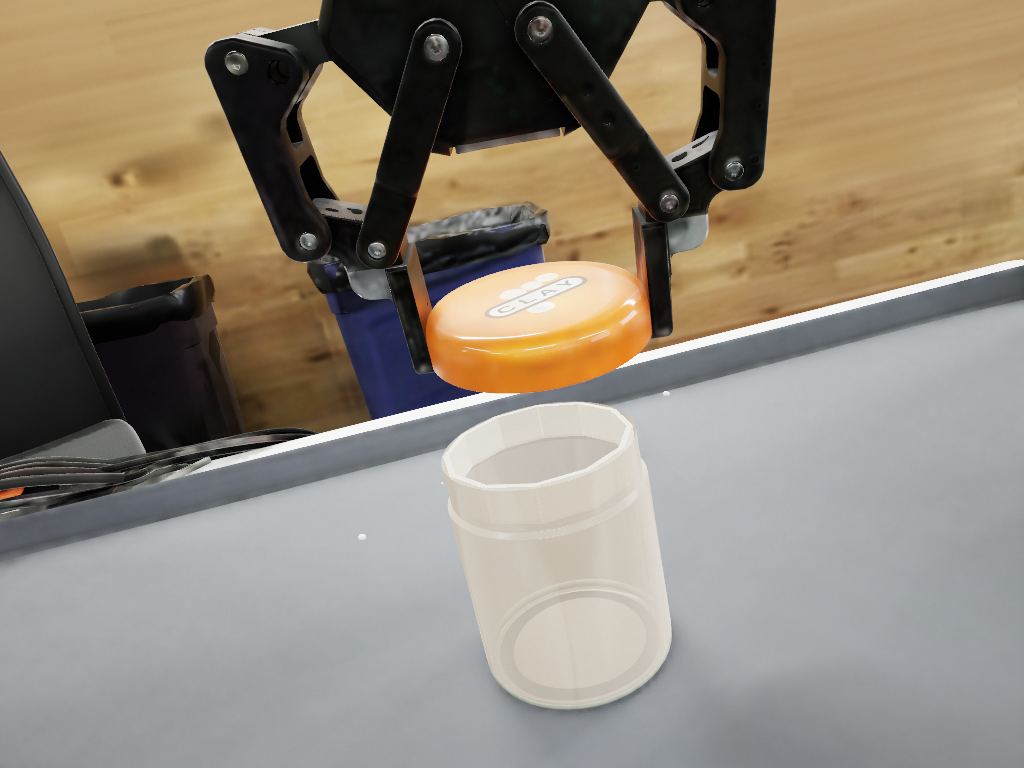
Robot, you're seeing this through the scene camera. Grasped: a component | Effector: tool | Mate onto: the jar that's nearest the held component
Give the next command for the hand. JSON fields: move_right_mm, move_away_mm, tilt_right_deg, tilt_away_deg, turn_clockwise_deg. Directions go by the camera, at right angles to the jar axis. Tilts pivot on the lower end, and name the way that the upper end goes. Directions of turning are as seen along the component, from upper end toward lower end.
{"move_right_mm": -7.9, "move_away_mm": -1.0, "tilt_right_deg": -1, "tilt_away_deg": 8, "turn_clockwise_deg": 0}
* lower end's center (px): (540, 340)
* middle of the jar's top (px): (536, 440)
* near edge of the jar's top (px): (543, 484)
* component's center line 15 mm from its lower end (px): (532, 297)
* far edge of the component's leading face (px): (531, 301)
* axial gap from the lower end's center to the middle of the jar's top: 34 mm
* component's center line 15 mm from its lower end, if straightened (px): (531, 295)
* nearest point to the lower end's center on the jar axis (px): (516, 345)
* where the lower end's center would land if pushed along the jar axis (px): (558, 434)
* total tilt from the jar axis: 7.8°
